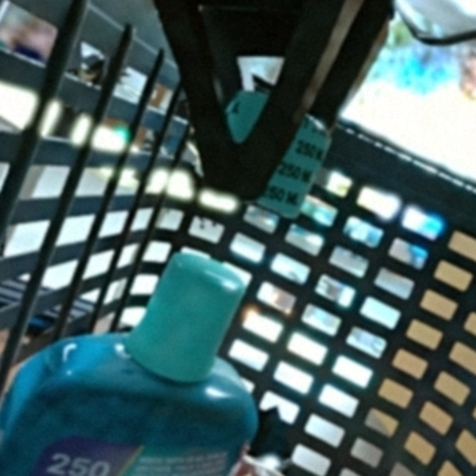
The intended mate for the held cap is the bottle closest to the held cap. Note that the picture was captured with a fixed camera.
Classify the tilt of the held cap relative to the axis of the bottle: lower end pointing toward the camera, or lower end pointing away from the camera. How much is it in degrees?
toward, 5°

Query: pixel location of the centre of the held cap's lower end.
(245,197)

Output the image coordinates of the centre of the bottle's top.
(211,268)

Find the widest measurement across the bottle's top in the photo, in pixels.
79 px

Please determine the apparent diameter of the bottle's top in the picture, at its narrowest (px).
21 px

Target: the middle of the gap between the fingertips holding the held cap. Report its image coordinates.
(250,198)

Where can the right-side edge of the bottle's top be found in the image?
(247,285)

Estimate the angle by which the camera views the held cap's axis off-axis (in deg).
89°

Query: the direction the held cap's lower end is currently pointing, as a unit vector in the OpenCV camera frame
[-0.44, 0.90, -0.05]

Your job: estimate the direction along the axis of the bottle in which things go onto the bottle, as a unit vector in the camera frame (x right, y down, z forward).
[-0.43, 0.90, 0.05]

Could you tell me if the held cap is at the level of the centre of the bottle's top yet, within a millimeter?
no

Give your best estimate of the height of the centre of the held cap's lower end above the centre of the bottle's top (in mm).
24.1 mm

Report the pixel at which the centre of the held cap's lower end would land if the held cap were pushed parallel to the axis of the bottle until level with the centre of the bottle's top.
(210,269)
